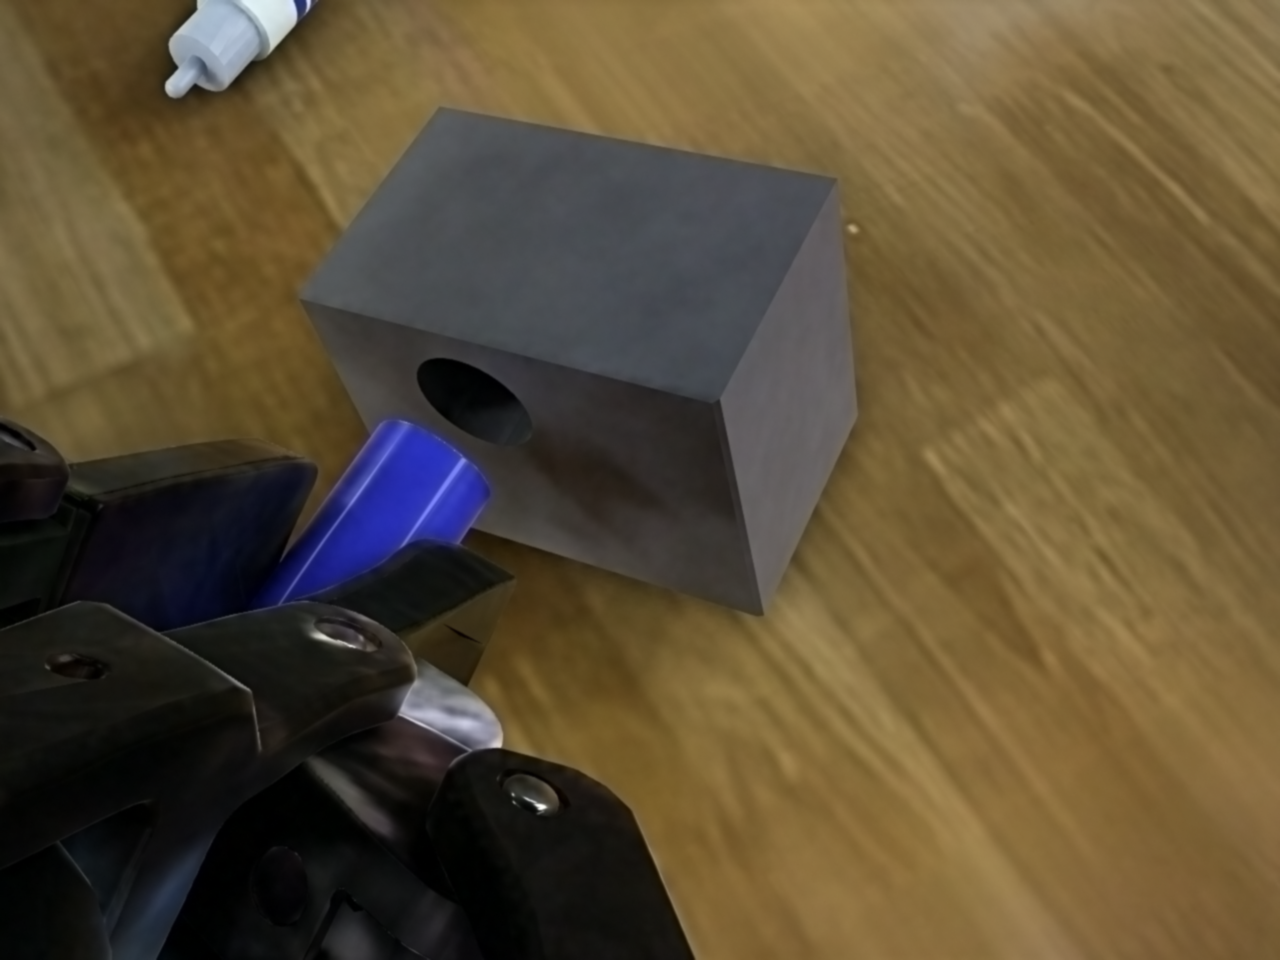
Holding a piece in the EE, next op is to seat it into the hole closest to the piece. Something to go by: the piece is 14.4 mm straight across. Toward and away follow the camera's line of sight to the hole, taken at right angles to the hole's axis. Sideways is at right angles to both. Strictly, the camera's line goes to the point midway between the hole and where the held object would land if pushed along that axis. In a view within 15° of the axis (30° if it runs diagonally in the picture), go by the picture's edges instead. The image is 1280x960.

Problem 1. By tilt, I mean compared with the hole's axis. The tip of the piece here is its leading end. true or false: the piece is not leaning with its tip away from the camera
true
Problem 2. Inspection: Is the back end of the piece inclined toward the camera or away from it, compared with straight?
The back end is inclined 7° away from the camera.
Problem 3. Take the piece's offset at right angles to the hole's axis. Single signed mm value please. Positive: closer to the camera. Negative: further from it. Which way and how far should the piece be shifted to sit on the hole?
-3
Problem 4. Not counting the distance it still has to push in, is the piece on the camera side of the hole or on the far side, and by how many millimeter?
On the camera side, 3 mm.
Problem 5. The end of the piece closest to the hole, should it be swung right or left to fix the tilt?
It should be swung left.
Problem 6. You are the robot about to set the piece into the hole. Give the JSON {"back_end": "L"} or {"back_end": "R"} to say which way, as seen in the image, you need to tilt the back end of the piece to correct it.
{"back_end": "R"}
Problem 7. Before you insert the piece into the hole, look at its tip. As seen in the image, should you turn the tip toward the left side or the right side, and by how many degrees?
The left side, 2 degrees
